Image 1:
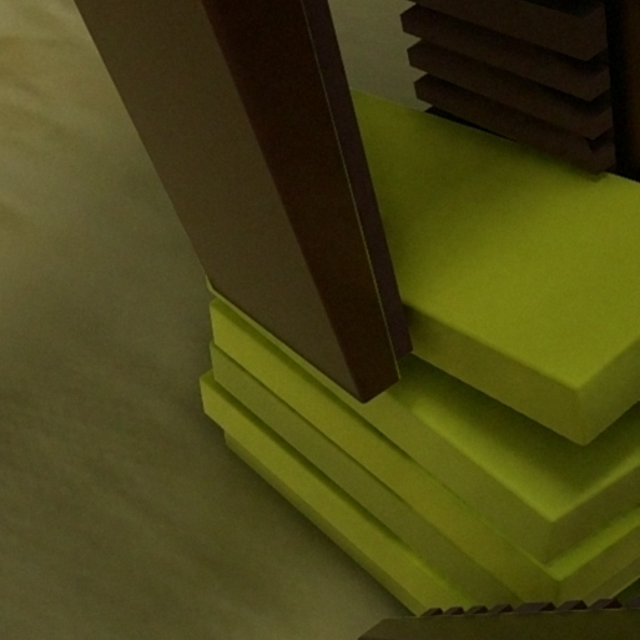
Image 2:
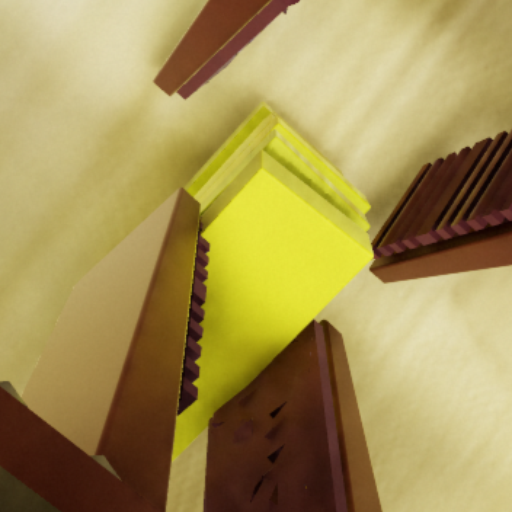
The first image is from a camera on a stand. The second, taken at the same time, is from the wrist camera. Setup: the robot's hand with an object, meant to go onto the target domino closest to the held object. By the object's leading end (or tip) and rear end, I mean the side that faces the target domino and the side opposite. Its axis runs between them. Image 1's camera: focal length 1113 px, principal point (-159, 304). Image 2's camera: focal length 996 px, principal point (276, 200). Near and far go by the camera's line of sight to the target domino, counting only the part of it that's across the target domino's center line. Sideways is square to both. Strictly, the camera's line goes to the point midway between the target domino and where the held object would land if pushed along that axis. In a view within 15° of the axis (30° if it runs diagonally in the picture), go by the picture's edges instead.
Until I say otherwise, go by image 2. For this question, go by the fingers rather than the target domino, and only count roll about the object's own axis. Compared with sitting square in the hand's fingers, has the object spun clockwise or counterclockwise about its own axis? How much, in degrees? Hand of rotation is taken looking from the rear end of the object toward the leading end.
6° counterclockwise
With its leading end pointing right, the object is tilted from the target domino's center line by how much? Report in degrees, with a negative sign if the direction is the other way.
0
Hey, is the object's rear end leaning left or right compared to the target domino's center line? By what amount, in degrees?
0°
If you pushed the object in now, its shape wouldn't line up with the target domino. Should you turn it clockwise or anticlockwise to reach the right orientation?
Turn it clockwise.
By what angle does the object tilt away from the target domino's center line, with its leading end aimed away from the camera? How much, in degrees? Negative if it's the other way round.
-10
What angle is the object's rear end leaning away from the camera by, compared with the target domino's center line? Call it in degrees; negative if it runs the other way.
10
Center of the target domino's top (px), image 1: (432, 309)
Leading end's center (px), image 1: (434, 258)
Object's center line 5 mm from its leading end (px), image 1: (426, 221)
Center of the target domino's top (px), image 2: (219, 287)
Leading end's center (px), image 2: (213, 301)
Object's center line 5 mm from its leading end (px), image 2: (212, 318)
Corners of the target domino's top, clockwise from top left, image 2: (275, 133), (373, 227), (167, 430), (68, 345)
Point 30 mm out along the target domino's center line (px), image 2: (216, 364)
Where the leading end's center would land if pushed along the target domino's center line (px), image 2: (214, 287)
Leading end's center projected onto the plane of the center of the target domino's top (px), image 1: (431, 303)
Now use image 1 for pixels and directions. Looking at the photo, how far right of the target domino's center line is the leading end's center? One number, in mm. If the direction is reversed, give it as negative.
-0.1
